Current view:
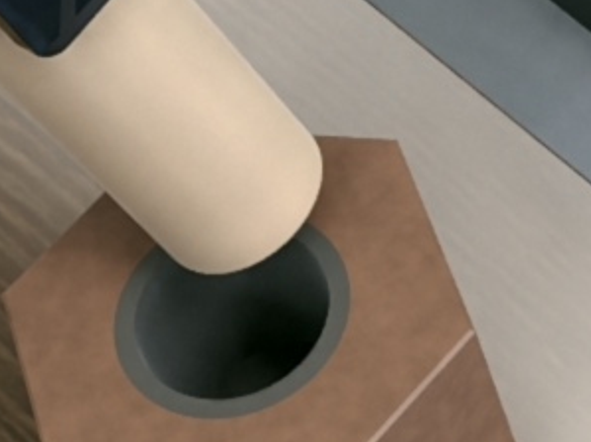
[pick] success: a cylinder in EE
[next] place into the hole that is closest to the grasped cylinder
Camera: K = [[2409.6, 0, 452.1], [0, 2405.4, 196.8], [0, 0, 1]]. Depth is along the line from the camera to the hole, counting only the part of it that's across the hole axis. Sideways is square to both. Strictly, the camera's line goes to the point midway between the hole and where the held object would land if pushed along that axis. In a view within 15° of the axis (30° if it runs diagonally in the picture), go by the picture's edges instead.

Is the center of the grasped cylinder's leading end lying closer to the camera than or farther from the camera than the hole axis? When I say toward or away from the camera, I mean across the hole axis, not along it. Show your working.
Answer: Leading end at (243, 197), hole at (231, 310)
Gap along the axis ≈ 4.1 mm
Pushed straight in, it lands at (250, 211)
Its miss has a component of 80.5 px farther from the camera
Scale that way ≈ 5.11 px/mm
Offset = 80.5 / 5.11 = 15.8 mm
So: Farther

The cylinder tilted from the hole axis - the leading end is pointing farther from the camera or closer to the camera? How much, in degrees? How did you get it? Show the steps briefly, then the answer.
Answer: If it were straight, the cylinder would be seen about 37° from end-on
It's seen about 47° from end-on
Its tail end leans 47 - 37 = 10° farther from the camera, so its leading end points closer to the camera
So: 10 degrees closer

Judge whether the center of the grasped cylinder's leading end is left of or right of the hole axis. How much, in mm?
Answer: 9.7 mm right

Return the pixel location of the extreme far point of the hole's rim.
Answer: (195, 237)

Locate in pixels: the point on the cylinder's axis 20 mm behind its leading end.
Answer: (178, 128)

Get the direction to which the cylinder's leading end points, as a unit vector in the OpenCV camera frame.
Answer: [0.44, 0.53, 0.72]

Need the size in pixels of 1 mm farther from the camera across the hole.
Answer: 5.2

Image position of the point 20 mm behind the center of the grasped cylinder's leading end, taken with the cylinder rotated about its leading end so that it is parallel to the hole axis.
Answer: (210, 126)
